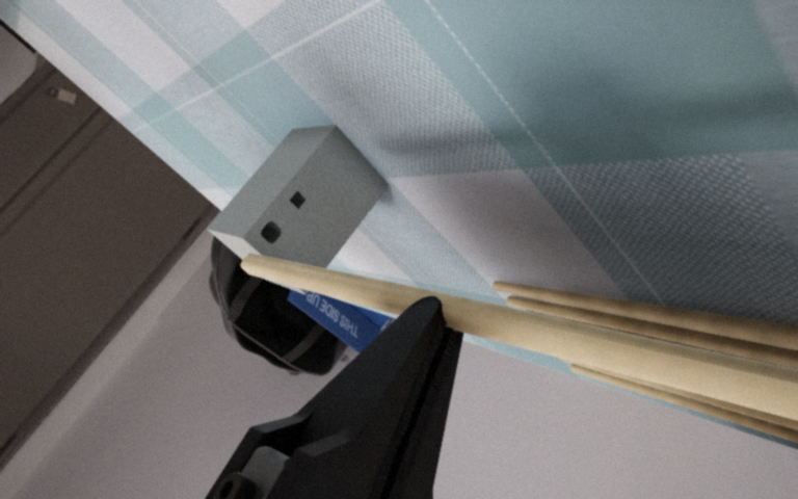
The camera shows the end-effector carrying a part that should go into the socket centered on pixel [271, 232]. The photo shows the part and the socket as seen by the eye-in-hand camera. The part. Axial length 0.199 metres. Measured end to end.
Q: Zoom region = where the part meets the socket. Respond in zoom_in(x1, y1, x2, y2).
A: zoom_in(110, 170, 300, 360)
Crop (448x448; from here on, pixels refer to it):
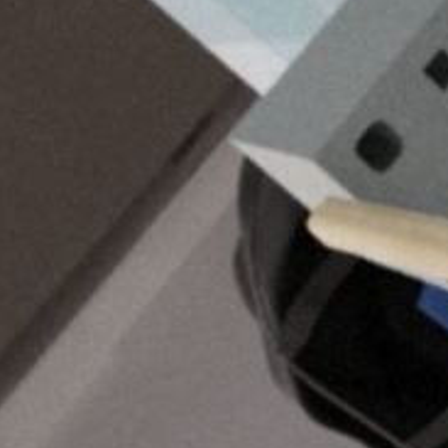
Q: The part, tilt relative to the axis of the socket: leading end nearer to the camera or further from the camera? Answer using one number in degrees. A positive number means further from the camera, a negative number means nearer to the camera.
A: 2
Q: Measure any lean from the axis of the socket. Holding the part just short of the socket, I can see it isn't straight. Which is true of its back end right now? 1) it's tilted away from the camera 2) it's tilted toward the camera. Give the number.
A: 2
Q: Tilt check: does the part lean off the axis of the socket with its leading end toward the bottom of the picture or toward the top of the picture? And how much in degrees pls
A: 2 degrees down
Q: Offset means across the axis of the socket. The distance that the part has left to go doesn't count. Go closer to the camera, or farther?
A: Farther.
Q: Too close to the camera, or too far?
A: Too close.
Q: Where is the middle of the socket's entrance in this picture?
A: (379, 146)
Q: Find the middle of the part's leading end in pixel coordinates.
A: (331, 221)
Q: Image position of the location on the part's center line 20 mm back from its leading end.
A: (392, 236)
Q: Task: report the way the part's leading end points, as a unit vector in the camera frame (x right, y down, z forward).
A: [-0.55, -0.07, 0.83]
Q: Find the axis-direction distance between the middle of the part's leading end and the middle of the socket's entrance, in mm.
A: 25.9
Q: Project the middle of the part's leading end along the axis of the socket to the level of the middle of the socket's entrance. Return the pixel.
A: (261, 197)
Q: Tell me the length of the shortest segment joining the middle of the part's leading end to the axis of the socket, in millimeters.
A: 19.1
